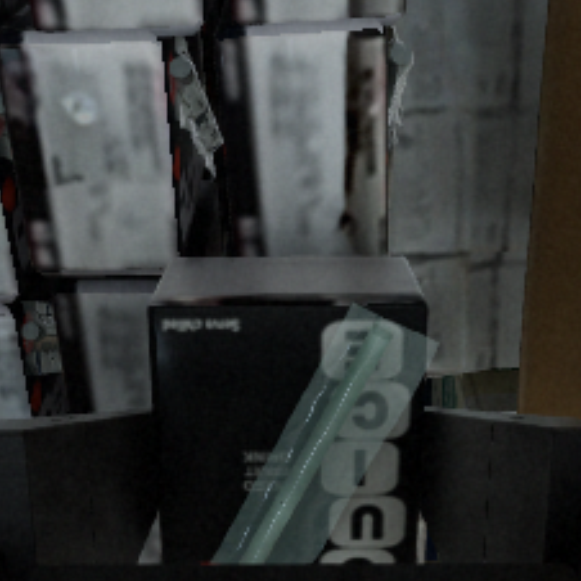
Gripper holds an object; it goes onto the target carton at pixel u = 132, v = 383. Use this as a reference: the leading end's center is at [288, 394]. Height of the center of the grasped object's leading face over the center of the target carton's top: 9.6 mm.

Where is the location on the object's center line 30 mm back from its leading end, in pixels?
[288, 460]

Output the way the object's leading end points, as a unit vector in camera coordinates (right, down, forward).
[0.02, -0.33, 0.94]

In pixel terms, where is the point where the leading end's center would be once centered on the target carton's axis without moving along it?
[125, 409]

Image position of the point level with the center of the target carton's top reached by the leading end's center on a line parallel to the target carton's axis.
[289, 368]

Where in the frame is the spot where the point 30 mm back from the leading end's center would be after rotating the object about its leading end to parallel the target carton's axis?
[287, 490]

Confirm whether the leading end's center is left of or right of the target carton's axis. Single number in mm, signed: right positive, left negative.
34

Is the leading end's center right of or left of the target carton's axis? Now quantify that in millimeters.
right, 34 mm

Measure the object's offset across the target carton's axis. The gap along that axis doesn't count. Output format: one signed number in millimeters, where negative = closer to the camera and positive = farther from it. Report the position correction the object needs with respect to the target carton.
10

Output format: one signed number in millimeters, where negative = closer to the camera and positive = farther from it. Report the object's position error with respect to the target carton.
-10

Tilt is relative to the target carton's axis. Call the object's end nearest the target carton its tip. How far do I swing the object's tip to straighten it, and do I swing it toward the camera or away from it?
12°, toward the camera

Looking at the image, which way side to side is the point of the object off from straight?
Right

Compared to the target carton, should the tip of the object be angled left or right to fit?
Left.

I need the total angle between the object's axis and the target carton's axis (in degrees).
12°
